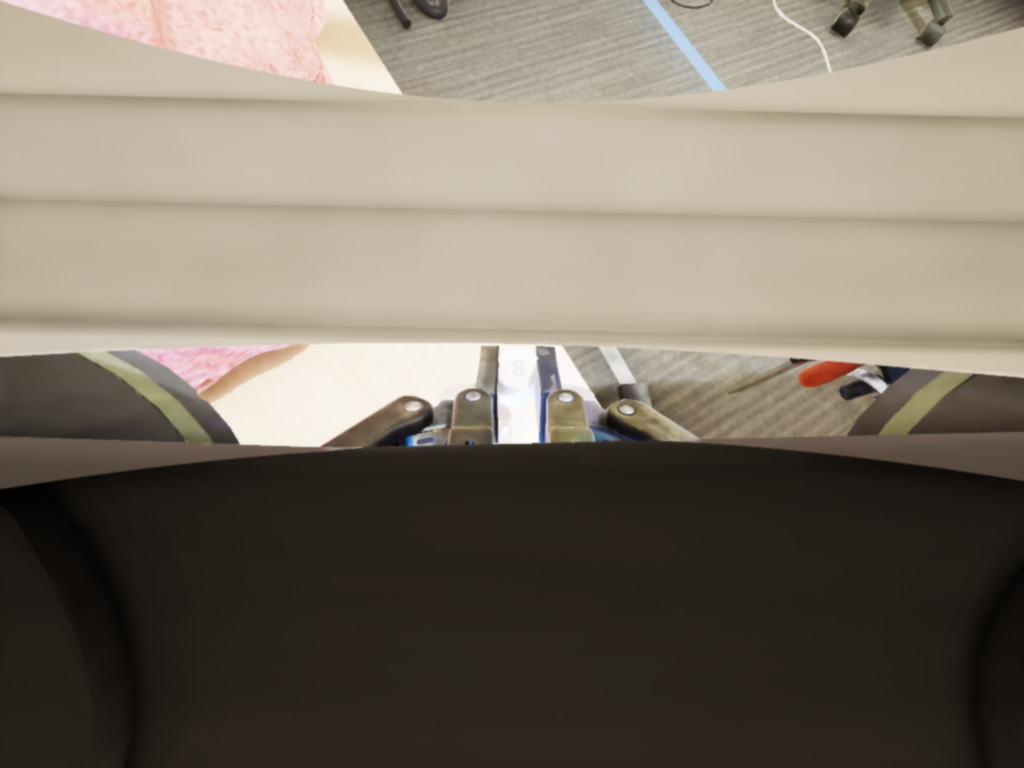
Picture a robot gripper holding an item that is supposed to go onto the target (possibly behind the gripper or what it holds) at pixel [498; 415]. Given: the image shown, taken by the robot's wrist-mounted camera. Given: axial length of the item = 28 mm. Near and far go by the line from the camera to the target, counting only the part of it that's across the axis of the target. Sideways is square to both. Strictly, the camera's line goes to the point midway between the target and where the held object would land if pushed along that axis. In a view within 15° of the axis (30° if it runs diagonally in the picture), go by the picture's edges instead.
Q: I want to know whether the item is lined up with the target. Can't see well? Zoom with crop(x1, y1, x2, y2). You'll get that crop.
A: crop(440, 340, 560, 460)
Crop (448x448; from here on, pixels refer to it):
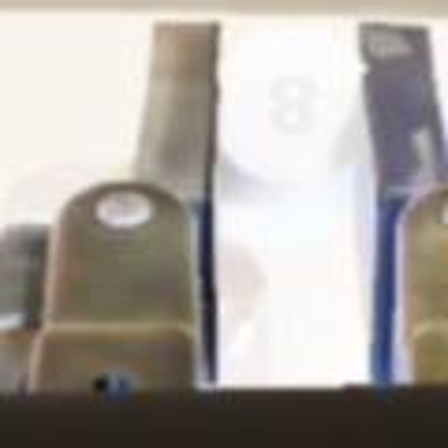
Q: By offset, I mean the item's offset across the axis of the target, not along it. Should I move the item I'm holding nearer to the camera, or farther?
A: I should move it farther.
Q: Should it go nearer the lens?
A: No
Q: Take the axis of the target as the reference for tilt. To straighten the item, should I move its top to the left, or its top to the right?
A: Top to the right
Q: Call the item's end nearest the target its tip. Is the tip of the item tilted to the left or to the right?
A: The tip is tilted to the right.
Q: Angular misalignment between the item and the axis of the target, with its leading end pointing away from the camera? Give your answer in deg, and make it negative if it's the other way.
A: 7.2
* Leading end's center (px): (285, 173)
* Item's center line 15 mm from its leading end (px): (288, 138)
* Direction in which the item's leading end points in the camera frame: [-0.02, 0.25, 0.97]
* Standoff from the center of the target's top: 65 mm
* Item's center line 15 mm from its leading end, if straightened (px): (310, 130)
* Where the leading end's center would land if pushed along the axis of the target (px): (208, 307)
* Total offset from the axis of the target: 4 mm
